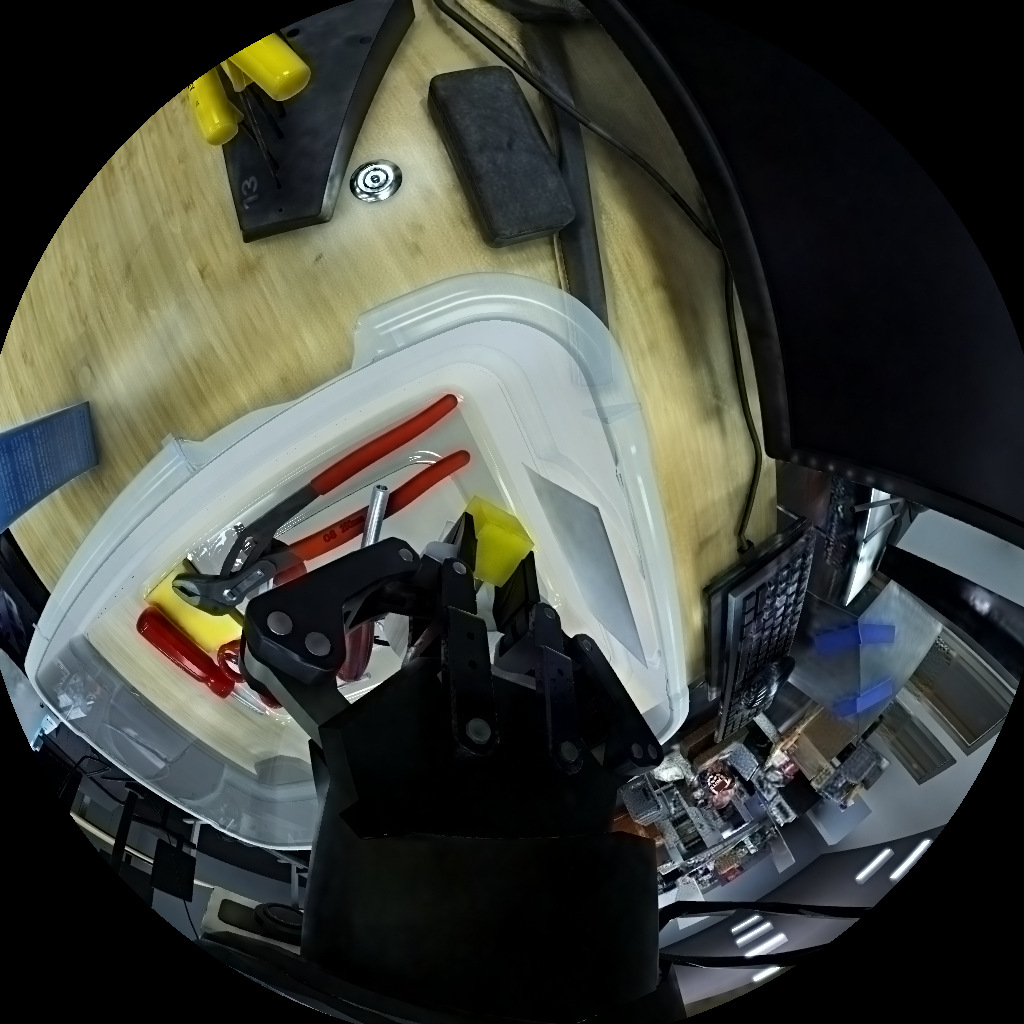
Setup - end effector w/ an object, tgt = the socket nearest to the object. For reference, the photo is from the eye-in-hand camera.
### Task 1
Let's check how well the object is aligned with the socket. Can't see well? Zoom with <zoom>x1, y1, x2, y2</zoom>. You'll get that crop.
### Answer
<zoom>370, 490, 570, 690</zoom>
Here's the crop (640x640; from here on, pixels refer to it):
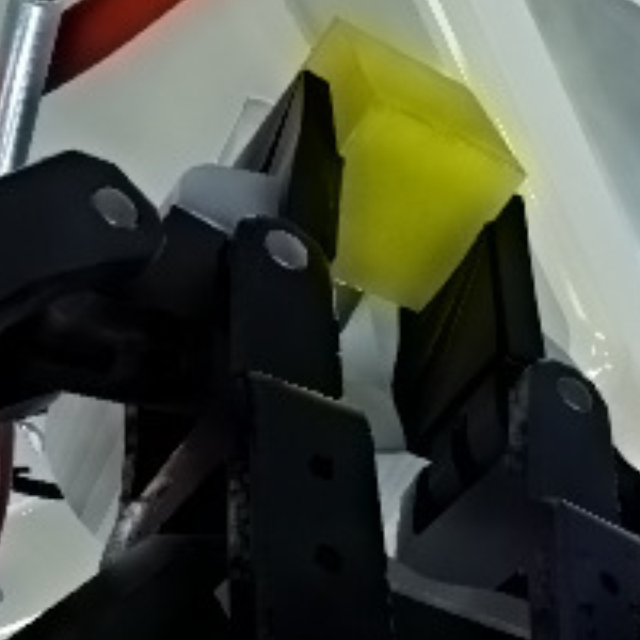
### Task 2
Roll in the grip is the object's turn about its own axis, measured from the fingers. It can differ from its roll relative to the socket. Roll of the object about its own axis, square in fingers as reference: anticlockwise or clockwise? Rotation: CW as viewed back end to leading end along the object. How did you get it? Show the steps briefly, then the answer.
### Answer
Across its leading end, its midline runs from (255, 200) to (399, 262)
Square in the fingers, that would run from (254, 191) to (402, 271)
So it's rolled about 11° anticlockwise
So: anticlockwise
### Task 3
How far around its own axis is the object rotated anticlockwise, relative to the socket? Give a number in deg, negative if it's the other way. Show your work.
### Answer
Across its leading end, its midline runs from (255, 200) to (399, 262)
Matched to the socket, that would run from (254, 194) to (401, 268)
So it's rolled about 7° anticlockwise
So: 7
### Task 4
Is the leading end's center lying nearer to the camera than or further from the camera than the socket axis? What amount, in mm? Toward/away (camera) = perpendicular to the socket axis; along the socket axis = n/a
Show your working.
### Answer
Leading end at (329, 232), socket at (300, 313)
Gap along the axis ≈ 18.1 mm
Pushed straight in, it lands at (276, 328)
Its miss has a component of 24.4 px nearer to the camera
Scale that way ≈ 3.33 px/mm
Offset = 24.4 / 3.33 = 7.3 mm
So: nearer, 7.3 mm
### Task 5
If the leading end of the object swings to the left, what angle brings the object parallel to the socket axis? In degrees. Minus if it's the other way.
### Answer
-6
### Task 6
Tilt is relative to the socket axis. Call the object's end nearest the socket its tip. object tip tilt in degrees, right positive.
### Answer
-6
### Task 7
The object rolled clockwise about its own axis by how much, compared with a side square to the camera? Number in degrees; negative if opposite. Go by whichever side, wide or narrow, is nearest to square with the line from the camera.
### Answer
-29
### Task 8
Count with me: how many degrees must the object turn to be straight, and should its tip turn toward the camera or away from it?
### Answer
3 degrees, away from the camera.
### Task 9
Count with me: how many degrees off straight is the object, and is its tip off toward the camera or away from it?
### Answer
3 degrees, toward the camera.
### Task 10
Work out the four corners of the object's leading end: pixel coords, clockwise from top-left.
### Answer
(242, 153), (378, 215), (422, 315), (270, 253)
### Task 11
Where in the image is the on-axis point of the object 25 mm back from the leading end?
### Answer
(429, 93)
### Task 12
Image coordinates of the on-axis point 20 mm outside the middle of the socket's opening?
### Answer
(357, 210)
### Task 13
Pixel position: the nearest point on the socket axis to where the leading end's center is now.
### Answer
(352, 220)
